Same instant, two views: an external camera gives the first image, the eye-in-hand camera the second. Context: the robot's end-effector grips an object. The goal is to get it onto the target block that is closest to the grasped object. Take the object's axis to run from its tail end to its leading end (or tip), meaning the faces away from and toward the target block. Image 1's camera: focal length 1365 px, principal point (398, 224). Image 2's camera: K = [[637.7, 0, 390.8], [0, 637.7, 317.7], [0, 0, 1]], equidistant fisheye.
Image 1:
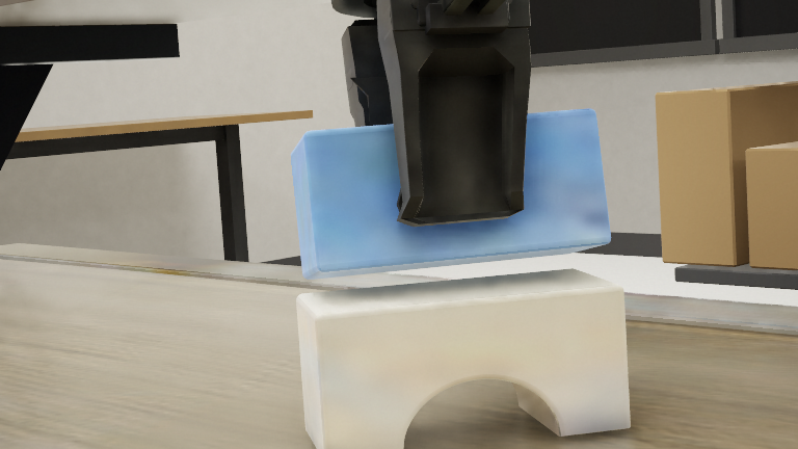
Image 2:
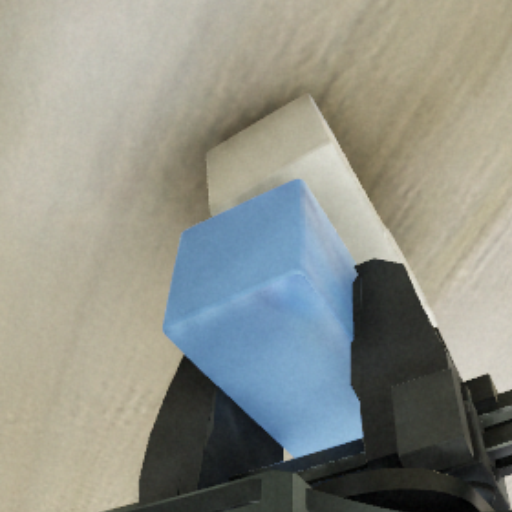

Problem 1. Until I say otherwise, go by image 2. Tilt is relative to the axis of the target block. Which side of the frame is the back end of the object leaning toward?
Left

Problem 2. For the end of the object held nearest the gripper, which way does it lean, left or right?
left

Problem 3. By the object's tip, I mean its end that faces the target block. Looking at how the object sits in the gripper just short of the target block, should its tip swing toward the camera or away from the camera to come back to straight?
Its tip should swing 3° away from the camera.

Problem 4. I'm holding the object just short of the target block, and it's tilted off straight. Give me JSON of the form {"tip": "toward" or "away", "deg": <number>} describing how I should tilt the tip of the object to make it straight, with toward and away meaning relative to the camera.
{"tip": "away", "deg": 3}

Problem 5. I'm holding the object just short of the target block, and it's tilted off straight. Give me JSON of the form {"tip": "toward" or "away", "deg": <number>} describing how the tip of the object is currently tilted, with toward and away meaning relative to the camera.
{"tip": "toward", "deg": 3}

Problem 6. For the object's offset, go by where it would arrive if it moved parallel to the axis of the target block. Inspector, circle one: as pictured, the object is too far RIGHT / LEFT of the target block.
Left
